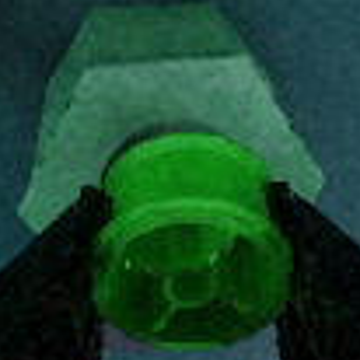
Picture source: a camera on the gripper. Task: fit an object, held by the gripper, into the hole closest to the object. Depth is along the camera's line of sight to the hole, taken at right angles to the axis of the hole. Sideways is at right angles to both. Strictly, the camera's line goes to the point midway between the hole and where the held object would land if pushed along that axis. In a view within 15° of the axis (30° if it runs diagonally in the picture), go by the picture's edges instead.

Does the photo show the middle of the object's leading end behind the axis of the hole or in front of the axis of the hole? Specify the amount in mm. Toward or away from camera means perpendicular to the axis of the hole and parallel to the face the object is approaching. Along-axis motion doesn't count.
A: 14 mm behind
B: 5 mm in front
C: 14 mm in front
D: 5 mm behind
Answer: B
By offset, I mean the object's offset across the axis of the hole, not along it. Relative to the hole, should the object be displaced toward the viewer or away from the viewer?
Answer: Away from the viewer
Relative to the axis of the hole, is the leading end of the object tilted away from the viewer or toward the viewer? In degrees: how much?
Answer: 15.4° toward
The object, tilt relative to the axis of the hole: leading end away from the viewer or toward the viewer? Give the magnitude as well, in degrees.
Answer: 15.4° toward
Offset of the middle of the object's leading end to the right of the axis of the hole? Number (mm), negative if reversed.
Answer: +2
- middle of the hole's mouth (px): (176, 195)
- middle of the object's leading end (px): (189, 203)
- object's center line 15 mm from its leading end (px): (189, 258)
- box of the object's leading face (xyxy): [101, 128, 276, 266]
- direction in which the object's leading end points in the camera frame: [0.00, -0.51, 0.86]
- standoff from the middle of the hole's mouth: 20 mm
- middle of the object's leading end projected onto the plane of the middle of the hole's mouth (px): (176, 174)
